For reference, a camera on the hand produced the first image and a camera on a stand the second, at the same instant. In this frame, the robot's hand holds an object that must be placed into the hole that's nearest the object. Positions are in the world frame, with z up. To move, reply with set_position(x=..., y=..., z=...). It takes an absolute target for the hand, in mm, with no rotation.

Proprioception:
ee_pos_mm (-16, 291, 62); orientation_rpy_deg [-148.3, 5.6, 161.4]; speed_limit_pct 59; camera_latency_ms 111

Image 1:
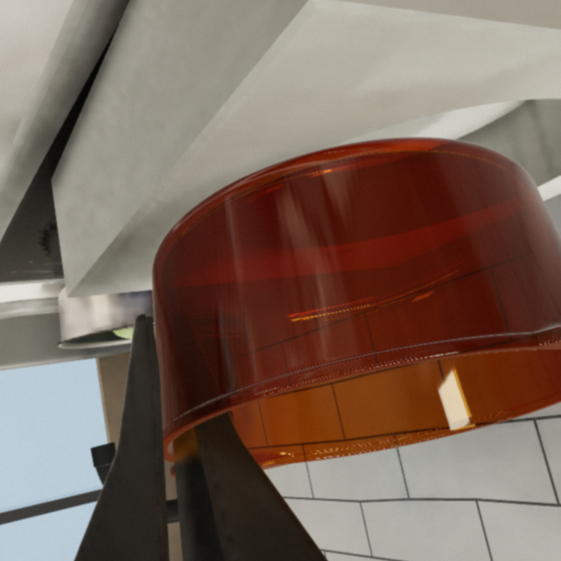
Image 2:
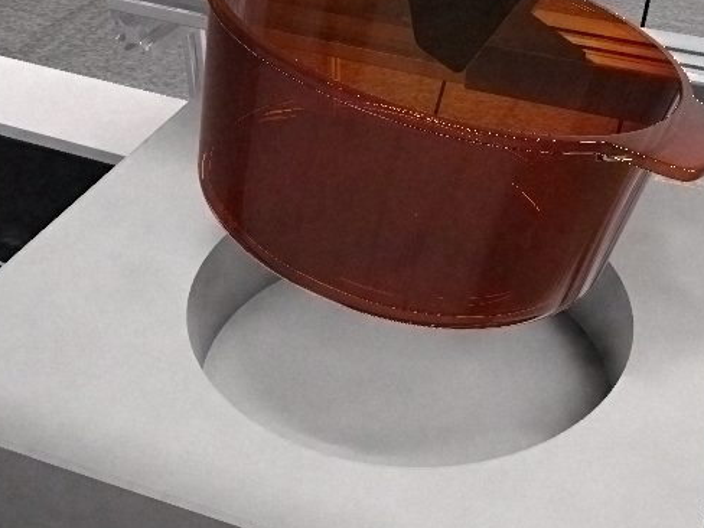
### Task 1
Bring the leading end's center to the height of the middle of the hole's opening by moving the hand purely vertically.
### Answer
set_position(x=-16, y=291, z=54)
